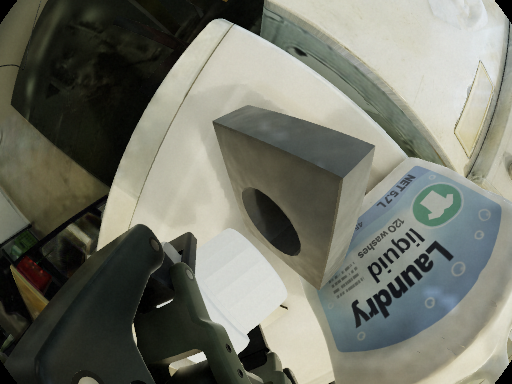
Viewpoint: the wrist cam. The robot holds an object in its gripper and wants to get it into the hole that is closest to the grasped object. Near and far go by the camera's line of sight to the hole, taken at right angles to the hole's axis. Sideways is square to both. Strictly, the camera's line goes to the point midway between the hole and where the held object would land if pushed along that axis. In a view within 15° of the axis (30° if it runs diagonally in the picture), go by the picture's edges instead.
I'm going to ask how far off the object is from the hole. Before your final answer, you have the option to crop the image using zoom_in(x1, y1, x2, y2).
zoom_in(150, 150, 370, 370)
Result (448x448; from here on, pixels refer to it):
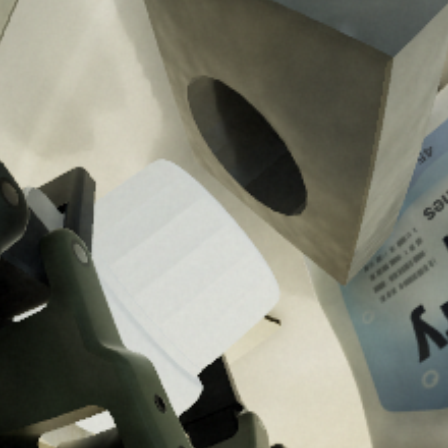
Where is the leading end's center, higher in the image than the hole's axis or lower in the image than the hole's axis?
Lower
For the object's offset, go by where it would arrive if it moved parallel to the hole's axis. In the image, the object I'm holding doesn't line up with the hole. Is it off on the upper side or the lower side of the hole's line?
lower
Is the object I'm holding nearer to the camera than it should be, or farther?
It's nearer than it should be.
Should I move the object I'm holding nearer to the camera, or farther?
I should move it farther.
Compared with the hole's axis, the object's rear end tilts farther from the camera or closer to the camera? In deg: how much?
0.6° farther
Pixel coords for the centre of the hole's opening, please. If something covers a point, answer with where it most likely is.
(242, 149)
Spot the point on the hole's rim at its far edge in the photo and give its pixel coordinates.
(224, 168)
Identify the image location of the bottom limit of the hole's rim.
(298, 215)
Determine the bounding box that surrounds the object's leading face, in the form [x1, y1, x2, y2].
[159, 157, 282, 298]
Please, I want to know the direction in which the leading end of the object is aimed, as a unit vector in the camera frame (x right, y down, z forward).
[0.75, -0.53, 0.38]
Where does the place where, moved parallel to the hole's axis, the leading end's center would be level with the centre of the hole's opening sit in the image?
(277, 179)
